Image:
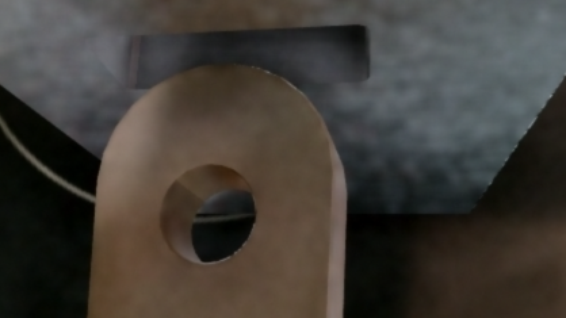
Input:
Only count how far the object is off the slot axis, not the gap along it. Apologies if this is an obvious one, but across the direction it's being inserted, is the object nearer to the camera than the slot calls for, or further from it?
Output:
further
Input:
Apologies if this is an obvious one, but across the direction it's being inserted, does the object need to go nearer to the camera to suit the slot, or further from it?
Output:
nearer
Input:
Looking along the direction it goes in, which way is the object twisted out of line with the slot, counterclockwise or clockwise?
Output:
It's twisted 5° counterclockwise out of line.
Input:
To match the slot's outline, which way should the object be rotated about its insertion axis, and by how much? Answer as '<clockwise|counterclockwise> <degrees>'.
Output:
clockwise 5
